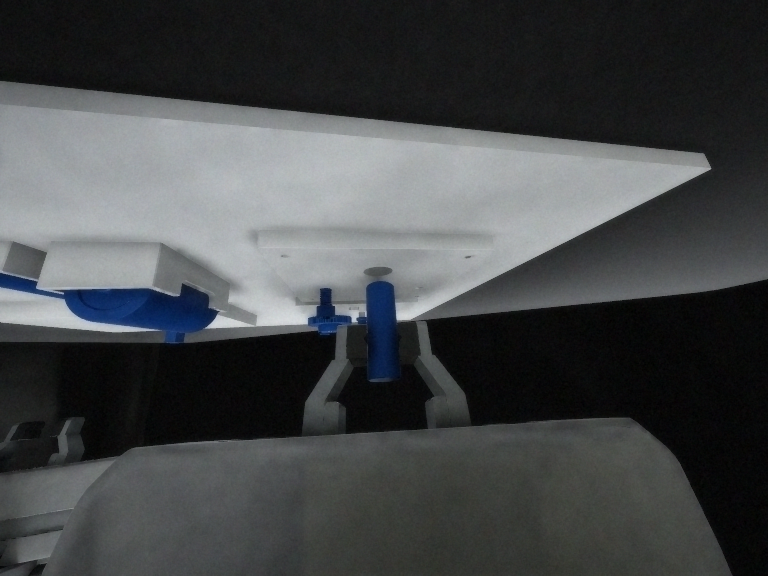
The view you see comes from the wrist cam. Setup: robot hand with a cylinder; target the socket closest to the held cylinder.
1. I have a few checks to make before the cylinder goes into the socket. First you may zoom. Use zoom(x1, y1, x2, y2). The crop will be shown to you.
zoom(260, 230, 450, 420)
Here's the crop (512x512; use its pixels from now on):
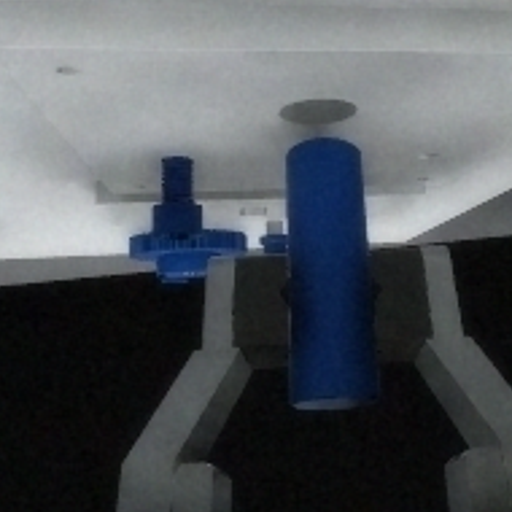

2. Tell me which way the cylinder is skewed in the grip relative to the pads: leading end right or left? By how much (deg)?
0 degrees

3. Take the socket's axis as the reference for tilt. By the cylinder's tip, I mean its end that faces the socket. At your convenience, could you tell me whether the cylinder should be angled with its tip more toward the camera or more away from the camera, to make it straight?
Toward

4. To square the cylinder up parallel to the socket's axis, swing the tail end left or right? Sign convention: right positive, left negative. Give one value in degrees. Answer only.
1

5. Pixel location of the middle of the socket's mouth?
(318, 112)

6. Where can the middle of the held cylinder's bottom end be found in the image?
(323, 155)

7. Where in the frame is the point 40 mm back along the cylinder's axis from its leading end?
(333, 350)

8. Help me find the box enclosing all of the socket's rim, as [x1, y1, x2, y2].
[279, 99, 357, 124]

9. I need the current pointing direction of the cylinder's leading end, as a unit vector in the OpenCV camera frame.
[-0.05, -0.88, 0.47]

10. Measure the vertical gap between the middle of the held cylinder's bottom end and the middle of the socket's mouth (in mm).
10 mm

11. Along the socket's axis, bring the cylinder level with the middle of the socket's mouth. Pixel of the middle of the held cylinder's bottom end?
(320, 111)
